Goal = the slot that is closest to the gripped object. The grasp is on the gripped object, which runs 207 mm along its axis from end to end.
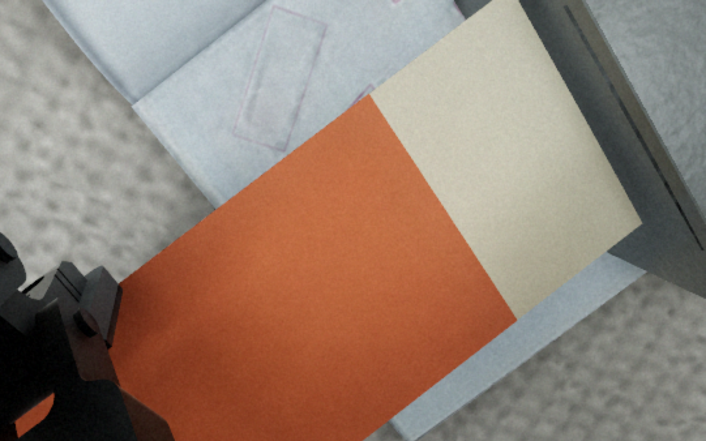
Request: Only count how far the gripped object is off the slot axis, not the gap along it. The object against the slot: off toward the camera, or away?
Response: away

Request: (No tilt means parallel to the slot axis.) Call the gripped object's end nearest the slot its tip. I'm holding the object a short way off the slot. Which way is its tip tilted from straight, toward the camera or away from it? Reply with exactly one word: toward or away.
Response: away

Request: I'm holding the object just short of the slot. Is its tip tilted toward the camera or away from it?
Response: Away from the camera.

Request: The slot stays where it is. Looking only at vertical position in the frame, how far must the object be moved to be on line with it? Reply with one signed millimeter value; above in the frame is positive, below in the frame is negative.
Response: -12.4 mm

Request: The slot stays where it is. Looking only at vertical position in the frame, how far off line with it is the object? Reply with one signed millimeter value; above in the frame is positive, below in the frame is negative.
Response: +12.4 mm
